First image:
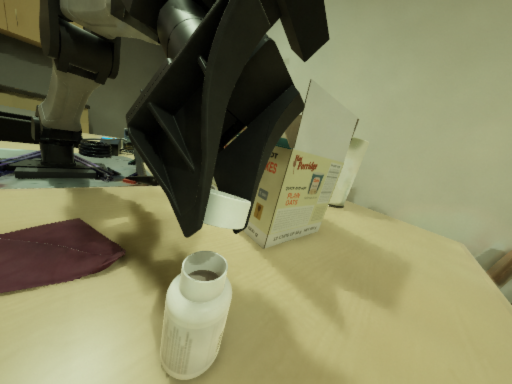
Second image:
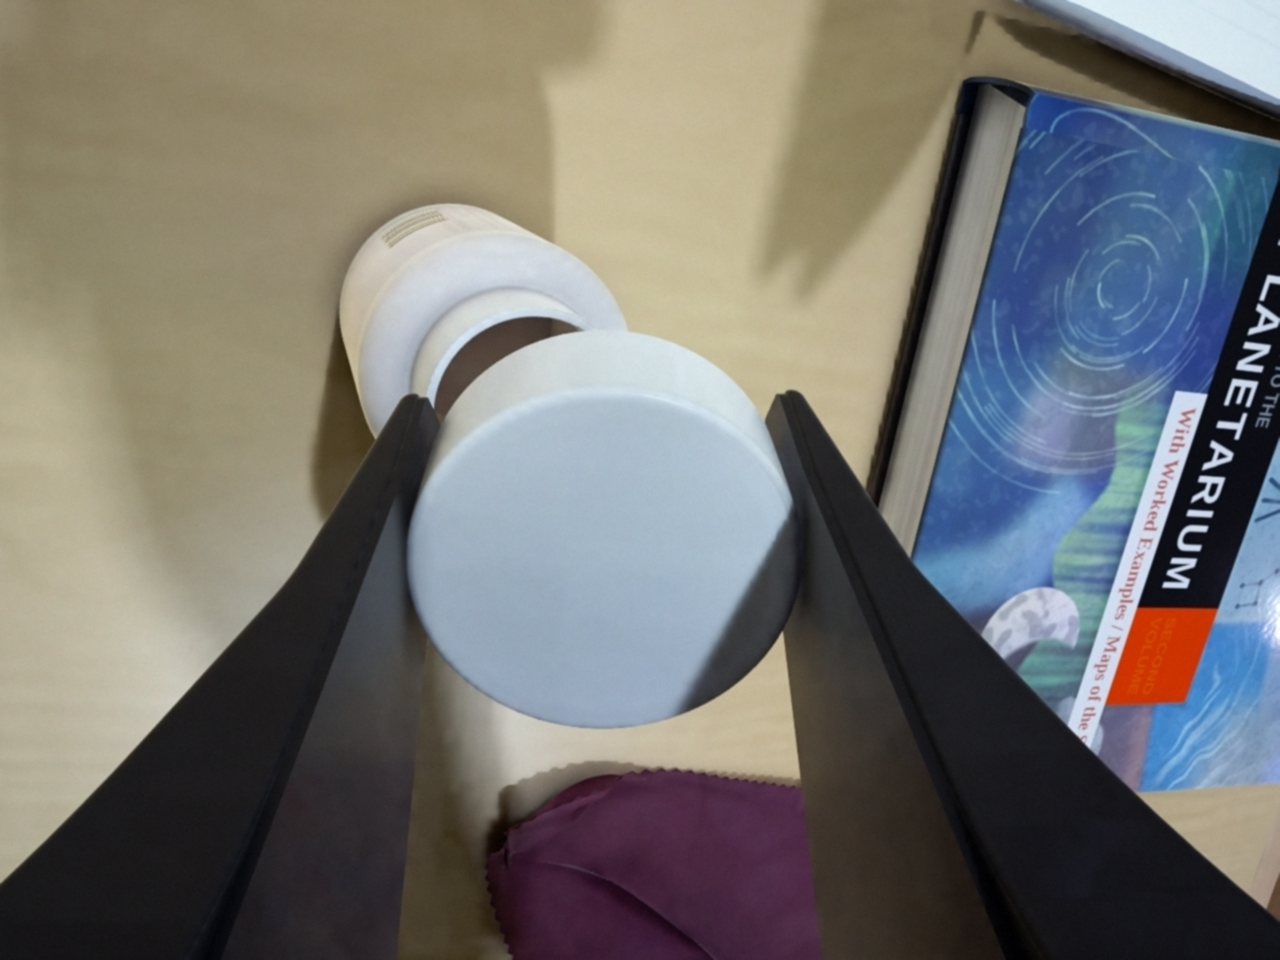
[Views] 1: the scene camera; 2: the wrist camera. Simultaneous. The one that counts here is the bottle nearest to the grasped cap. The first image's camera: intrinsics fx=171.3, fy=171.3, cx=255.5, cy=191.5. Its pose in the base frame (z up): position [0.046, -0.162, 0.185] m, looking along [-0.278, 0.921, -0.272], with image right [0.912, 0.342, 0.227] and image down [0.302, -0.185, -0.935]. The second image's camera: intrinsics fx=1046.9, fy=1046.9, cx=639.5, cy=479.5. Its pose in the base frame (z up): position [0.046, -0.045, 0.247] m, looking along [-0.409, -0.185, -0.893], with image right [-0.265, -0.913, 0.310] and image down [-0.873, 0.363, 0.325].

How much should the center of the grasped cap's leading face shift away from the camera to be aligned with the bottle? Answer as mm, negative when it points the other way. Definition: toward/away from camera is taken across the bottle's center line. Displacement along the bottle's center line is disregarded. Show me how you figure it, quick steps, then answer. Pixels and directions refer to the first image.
The first image: leading end at (213, 218), bottle at (205, 264)
The second image: leading end at (604, 498), bottle at (531, 413)
Let g be the gap along the axis, d the offset away from the first image's camera, and s the offset to the right in the first image
s ≈ -0.4 mm
In the first image it looks 29.9 mm out along the axis: 0.76 g + 0.65 d = 29.9
In the second image it looks 0.3 mm across the axis (right is positive): -0.98 d - 0.18 s = 0.3
Solving: g = 39.5 mm, d = -0.2 mm
So: 0.2

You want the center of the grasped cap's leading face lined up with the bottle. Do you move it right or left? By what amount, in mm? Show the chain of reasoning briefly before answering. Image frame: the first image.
Leading end at (213, 218), bottle at (205, 264)
Gap along the axis ≈ 39.7 mm
Pushed straight on, it lands at (205, 264)
Its miss has a component of 0.5 px left
Scale that way ≈ 1.35 px/mm
Offset = 0.5 / 1.35 = 0.4 mm
So: Right, 0.4 mm

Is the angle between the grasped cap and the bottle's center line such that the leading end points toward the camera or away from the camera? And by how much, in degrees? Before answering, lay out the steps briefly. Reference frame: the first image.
Leading end at (213, 218)
10 mm back along its center line: (217, 204)
If it were straight, that would be at (216, 205)
The difference has a component of 1.5 px away from the camera
At about 0.56 px/mm, that's 1.5 / 0.56 = 2.7 mm
Its back end leans asin(2.7 / 10) = 16° that way, so its leading end points toward the camera
So: Toward, 16 deg
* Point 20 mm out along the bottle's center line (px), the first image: (210, 242)
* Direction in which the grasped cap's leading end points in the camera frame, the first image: [-0.29, 0.96, -0.01]
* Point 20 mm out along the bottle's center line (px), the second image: (562, 451)
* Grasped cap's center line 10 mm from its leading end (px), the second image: (605, 537)
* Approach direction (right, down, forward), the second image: [-0.31, -0.32, 0.89]
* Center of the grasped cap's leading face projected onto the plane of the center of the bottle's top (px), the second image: (534, 413)

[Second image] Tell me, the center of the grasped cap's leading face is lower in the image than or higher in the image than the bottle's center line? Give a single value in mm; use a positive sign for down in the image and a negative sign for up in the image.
0.1

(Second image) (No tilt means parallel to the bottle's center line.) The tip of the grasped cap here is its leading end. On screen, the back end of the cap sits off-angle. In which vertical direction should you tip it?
Up

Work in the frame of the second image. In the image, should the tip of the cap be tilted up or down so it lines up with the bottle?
down
